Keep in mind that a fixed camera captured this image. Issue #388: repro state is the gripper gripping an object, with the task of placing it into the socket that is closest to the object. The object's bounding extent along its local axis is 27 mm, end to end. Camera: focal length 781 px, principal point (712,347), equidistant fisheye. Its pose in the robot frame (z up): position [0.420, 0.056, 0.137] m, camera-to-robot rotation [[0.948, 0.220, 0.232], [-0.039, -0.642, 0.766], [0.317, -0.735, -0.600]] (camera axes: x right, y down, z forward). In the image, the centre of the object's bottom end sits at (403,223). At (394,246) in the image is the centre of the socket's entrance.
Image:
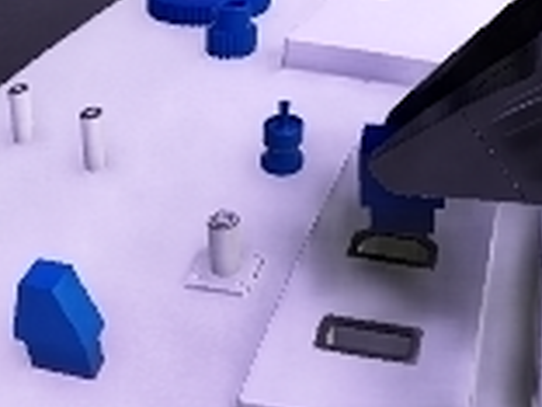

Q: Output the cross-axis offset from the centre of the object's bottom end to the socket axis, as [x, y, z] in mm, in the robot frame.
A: [-2.0, 0.9, 0.0]
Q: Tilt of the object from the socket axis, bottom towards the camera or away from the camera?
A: Away
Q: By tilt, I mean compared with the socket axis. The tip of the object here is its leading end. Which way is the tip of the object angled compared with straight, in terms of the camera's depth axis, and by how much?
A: Away from the camera, 9°
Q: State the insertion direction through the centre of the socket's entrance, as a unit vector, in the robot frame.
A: [0.00, 0.00, -1.00]
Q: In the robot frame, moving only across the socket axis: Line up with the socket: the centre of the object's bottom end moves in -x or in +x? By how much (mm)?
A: 2 mm -x
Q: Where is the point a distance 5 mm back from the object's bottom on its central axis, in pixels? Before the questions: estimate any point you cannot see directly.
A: (403,208)
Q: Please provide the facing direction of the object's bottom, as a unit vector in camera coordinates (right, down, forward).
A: [-0.28, 0.63, 0.73]
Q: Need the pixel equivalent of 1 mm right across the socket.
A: 3.7
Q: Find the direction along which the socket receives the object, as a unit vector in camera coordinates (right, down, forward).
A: [-0.32, 0.73, 0.60]
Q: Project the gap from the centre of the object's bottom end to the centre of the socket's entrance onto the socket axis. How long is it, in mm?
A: 8 mm
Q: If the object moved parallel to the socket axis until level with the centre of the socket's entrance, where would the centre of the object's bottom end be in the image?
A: (400,249)
